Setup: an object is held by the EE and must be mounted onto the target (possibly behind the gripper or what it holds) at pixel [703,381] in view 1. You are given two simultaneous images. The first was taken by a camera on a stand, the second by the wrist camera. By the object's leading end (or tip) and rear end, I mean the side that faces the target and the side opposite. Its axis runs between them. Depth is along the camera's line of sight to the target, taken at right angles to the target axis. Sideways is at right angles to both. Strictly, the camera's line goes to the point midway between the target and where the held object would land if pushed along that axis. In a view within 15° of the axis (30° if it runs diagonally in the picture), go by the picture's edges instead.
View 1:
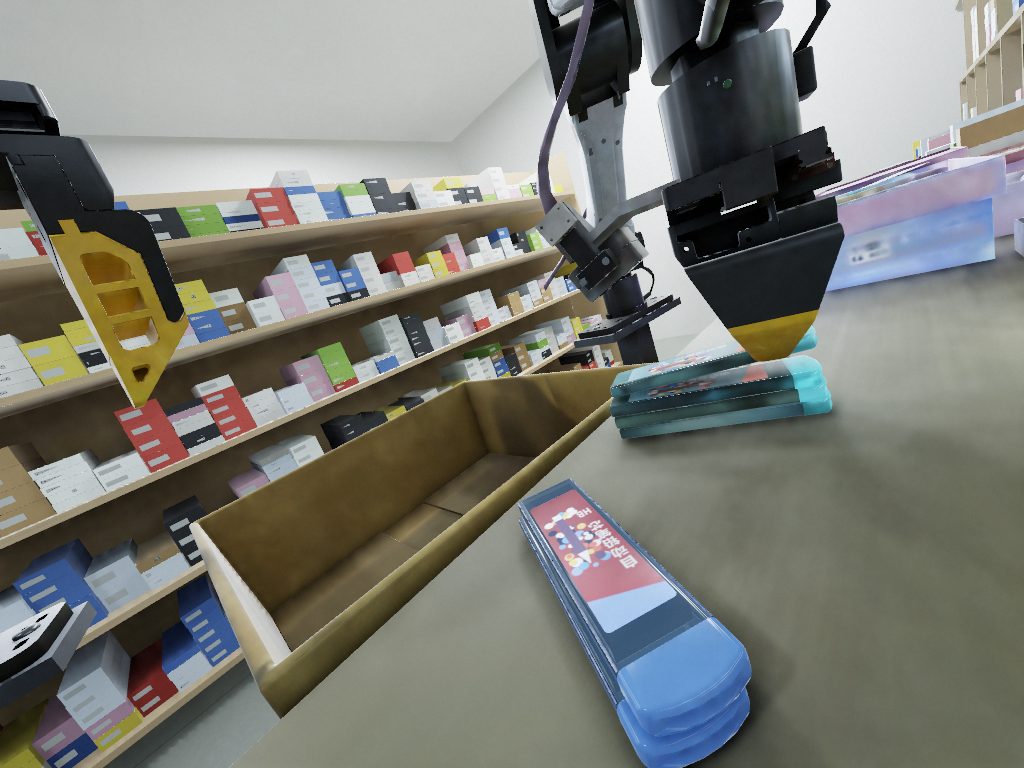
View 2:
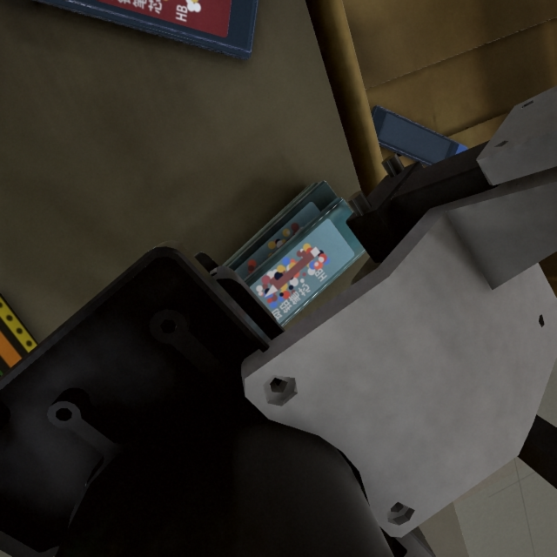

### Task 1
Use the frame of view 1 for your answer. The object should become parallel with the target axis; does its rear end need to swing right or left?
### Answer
right
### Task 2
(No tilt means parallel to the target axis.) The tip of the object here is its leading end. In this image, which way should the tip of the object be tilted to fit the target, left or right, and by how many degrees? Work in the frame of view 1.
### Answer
Left, 5 degrees
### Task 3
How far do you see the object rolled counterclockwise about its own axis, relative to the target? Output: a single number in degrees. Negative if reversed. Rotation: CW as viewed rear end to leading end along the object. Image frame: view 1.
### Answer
-2
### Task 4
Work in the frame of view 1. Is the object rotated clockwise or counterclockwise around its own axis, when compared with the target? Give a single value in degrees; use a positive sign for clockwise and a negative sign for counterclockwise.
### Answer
2
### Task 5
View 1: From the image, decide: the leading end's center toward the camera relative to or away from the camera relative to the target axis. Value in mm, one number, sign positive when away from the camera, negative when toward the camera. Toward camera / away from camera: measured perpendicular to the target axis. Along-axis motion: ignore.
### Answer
8.1
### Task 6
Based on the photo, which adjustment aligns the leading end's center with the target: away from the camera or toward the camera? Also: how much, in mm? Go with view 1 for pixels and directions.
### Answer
toward, 8.1 mm
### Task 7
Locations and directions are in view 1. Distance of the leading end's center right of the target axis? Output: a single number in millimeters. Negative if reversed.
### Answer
2.4
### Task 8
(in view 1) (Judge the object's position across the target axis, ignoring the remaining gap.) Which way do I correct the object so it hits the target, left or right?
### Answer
left
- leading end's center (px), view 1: (704, 368)
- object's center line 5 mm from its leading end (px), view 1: (702, 360)
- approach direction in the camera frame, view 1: [0.33, 0.92, 0.22]
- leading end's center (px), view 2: (271, 292)
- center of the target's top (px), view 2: (262, 276)
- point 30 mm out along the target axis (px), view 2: (273, 290)
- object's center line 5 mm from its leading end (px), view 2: (274, 294)
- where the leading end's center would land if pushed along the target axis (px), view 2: (270, 289)
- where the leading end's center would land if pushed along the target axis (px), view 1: (706, 376)
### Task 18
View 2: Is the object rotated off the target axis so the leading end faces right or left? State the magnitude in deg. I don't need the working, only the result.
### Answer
left, 3 deg
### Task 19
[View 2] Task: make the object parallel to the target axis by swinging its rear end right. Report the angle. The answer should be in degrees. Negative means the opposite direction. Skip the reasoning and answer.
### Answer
-3
